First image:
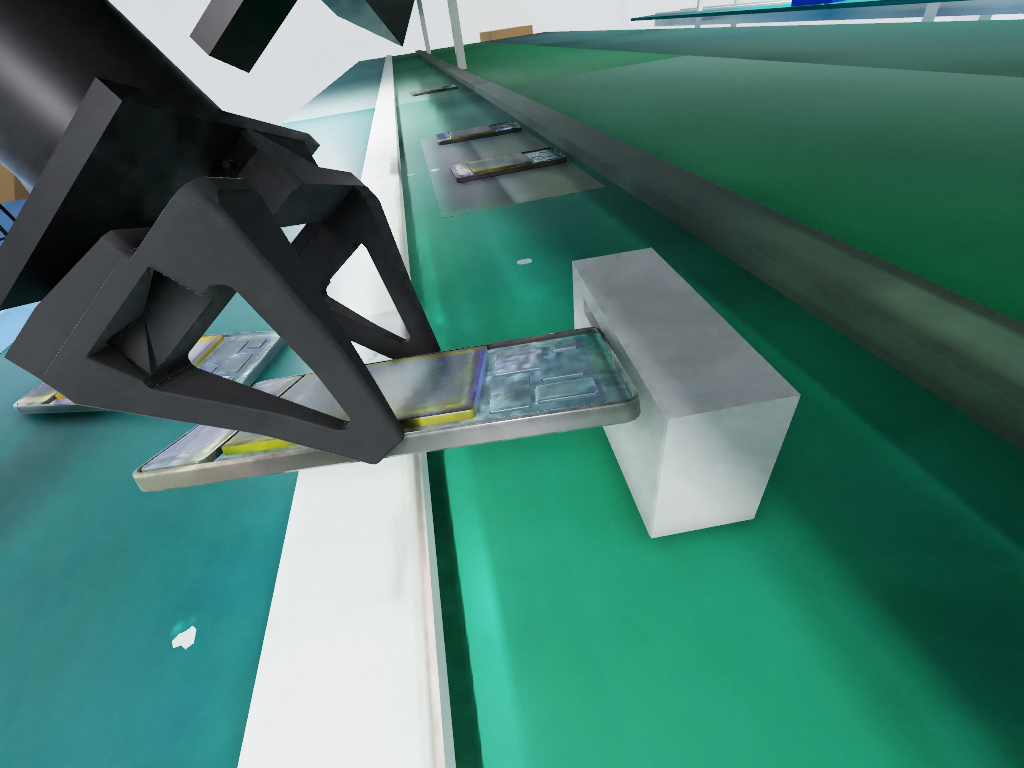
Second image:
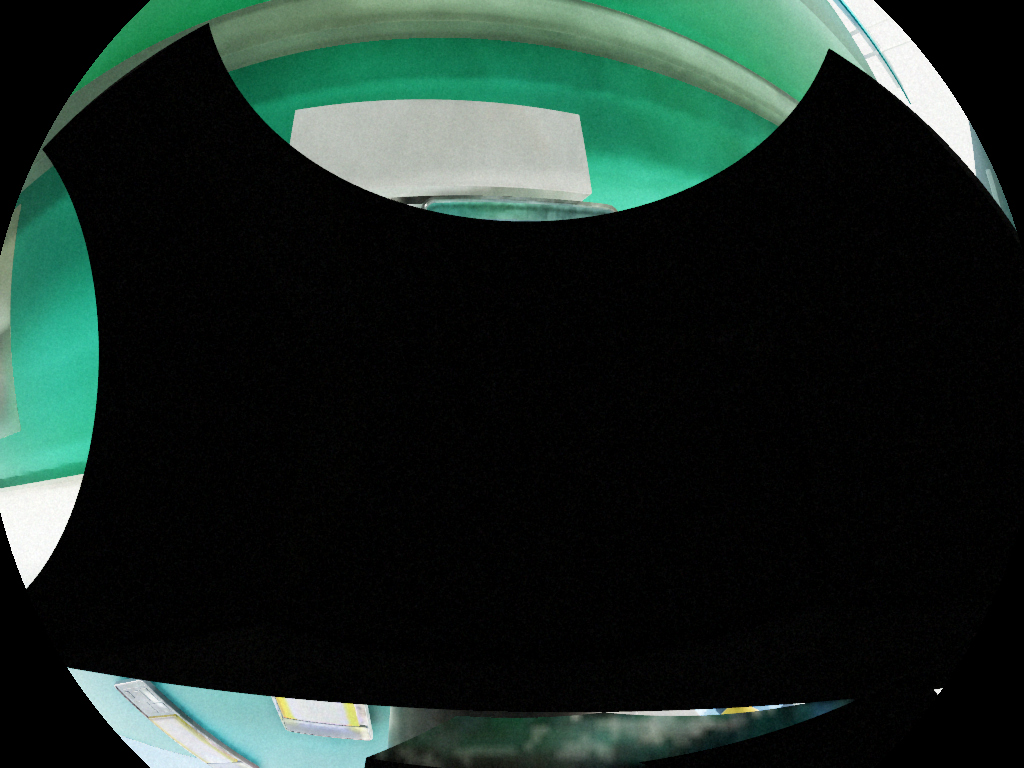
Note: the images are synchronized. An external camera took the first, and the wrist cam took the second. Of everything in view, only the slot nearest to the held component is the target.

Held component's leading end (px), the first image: (617, 363)
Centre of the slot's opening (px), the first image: (606, 347)
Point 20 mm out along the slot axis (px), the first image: (563, 355)
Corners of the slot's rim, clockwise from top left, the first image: (583, 297), (639, 397), (638, 414), (583, 311)
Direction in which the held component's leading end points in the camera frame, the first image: [0.99, -0.15, -0.08]
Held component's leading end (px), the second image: (521, 199)
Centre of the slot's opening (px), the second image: (443, 199)
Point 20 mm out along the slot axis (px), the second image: (445, 243)
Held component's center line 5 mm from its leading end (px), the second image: (521, 210)
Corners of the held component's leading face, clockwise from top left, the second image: (425, 195), (616, 204), (611, 210), (429, 202)
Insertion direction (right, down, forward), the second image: [-0.08, -0.99, -0.11]
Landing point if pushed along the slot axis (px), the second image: (520, 187)
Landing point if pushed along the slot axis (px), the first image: (631, 361)
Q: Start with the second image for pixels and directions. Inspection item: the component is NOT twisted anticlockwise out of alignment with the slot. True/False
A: False
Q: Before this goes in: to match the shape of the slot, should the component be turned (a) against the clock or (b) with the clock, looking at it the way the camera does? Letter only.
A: b
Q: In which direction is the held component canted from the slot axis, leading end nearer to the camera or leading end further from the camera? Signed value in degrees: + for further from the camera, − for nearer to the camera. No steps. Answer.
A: -1
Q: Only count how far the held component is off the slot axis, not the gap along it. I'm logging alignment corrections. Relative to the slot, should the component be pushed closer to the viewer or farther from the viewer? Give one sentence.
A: It should be pushed farther from the viewer.
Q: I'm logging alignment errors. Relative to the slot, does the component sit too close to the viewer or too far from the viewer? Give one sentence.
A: It sits too close to the viewer.
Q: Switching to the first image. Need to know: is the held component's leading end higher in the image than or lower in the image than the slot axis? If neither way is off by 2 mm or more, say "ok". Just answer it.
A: Lower
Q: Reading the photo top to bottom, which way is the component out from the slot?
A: Toward the bottom
